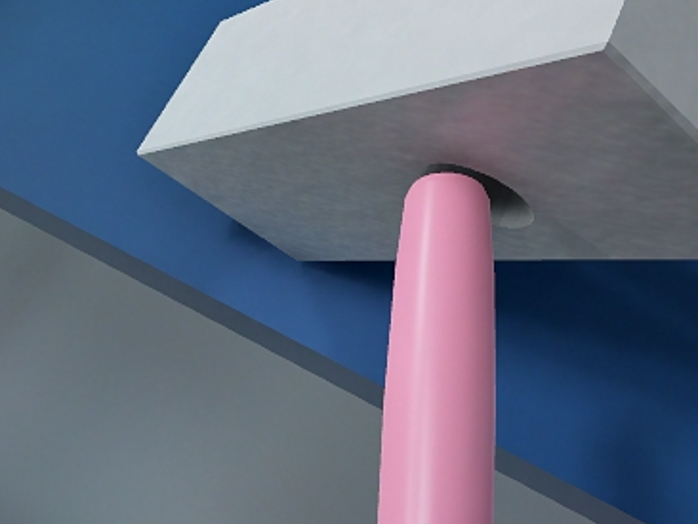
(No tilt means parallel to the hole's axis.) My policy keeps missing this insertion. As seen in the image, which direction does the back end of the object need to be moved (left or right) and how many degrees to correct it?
Left, 19 degrees
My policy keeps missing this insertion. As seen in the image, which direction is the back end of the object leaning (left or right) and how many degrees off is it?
Right, 19 degrees
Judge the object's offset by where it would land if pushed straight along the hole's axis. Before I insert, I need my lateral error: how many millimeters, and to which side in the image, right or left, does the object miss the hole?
4.0 mm, left
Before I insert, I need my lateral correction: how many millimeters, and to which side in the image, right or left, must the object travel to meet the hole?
4.0 mm, right
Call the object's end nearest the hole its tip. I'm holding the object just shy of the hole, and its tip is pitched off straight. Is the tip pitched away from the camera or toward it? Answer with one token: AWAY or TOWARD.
AWAY
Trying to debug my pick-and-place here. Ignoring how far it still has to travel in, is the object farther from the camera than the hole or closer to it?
Closer
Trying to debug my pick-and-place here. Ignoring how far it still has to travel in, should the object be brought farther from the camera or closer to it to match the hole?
Farther
